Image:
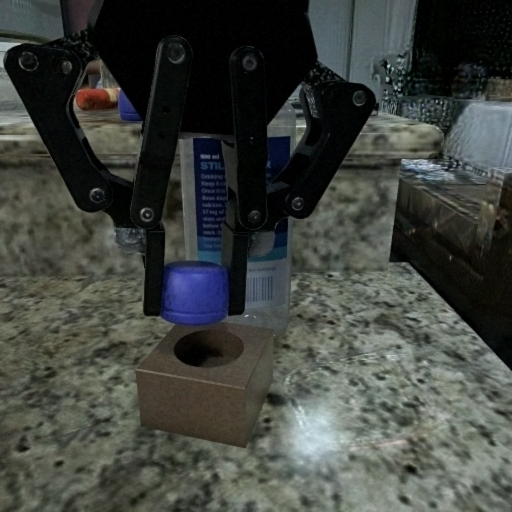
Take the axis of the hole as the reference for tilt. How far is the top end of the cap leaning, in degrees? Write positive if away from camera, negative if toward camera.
+10°
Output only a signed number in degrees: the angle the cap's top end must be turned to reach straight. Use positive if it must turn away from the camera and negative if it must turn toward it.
-10
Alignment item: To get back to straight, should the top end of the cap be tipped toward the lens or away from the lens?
The top end should be tipped 10° toward the lens.
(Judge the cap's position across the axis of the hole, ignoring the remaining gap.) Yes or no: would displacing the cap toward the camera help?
No
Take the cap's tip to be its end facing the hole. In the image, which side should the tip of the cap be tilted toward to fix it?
Right
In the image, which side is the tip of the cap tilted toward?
Left
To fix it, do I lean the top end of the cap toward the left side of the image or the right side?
Left side
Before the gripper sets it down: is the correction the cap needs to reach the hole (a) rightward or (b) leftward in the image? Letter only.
a
